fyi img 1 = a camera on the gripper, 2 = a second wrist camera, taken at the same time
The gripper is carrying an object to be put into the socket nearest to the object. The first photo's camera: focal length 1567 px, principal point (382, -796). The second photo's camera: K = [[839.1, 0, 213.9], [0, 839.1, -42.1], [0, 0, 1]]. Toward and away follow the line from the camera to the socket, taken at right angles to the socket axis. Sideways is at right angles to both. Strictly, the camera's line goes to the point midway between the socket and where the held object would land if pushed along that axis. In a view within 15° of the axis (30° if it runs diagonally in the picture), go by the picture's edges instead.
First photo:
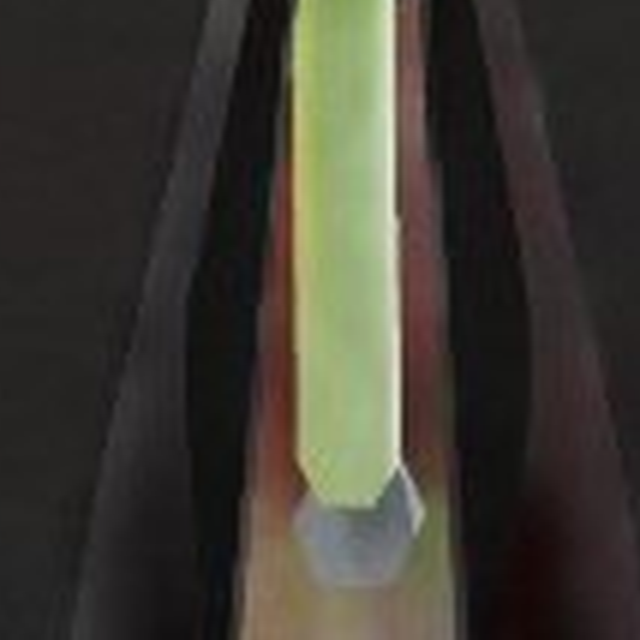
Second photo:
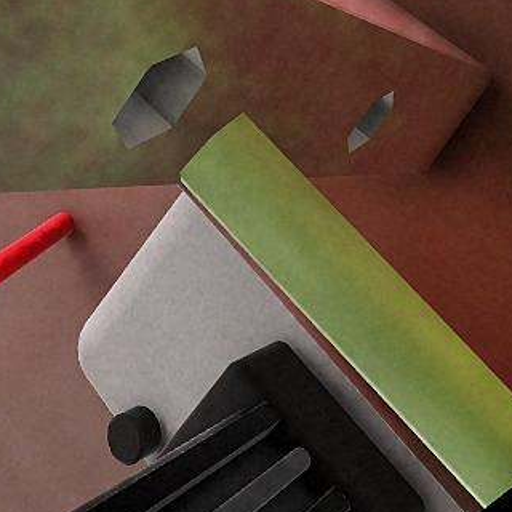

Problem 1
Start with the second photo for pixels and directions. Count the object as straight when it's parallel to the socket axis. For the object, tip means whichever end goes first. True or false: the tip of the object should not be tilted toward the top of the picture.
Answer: True

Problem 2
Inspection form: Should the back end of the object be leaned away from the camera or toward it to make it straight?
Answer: The back end should be leaned 15° toward the camera.

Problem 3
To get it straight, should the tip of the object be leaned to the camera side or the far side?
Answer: Lean it 15° to the far side.
